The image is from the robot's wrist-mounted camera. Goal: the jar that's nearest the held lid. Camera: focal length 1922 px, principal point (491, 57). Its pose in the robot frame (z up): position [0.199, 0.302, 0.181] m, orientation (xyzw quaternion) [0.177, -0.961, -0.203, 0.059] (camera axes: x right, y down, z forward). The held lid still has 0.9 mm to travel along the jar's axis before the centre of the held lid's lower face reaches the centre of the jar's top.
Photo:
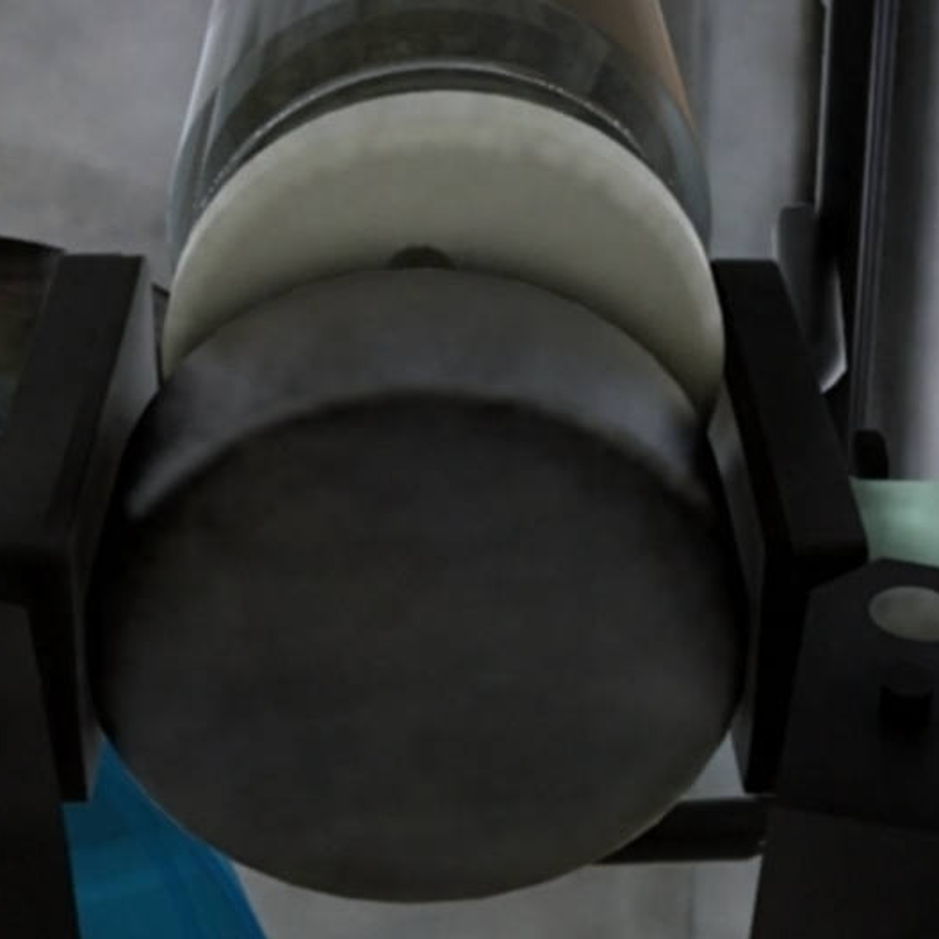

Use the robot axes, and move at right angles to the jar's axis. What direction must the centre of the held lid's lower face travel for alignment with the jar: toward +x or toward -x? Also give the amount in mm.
2.6 mm +x

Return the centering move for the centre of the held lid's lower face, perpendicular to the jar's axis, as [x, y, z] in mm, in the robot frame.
[2.6, -11.9, 0.0]

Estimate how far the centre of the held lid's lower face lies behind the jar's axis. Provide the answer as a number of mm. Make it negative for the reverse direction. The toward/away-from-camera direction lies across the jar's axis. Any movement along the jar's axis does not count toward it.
12.0

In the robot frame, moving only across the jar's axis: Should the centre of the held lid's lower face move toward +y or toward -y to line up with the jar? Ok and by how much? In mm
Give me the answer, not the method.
11.9 mm -y

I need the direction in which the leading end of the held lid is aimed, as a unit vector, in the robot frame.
[-0.02, 0.00, -1.00]

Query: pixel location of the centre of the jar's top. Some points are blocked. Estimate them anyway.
(445, 379)

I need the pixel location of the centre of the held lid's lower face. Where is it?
(420, 529)

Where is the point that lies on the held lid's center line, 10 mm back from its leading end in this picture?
(418, 623)

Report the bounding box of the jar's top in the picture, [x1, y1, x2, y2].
[163, 129, 725, 601]

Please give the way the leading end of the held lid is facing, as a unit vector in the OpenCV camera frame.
[-0.02, -0.40, 0.91]

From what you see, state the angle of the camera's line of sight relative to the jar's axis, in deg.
34

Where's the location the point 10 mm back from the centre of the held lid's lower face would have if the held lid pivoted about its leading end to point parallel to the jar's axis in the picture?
(421, 624)

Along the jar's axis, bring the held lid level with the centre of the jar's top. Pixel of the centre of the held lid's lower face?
(419, 521)

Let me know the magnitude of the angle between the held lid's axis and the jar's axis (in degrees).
1
